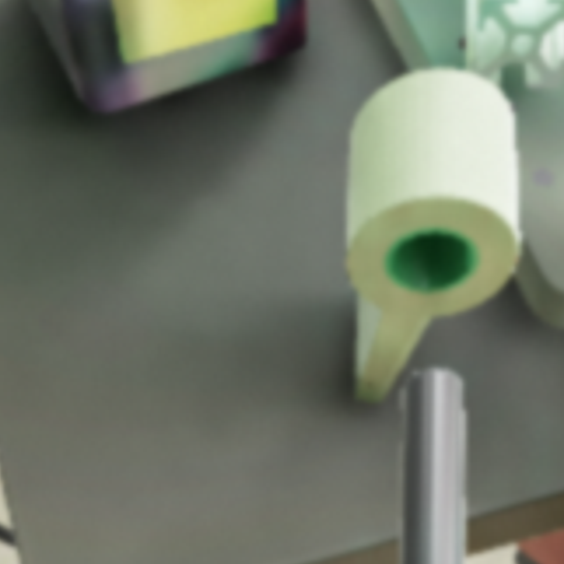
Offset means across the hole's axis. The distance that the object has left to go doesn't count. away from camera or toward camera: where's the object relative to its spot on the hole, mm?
toward camera, 7 mm
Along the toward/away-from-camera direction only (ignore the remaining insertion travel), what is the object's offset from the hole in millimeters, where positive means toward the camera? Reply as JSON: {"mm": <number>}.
{"mm": 7}
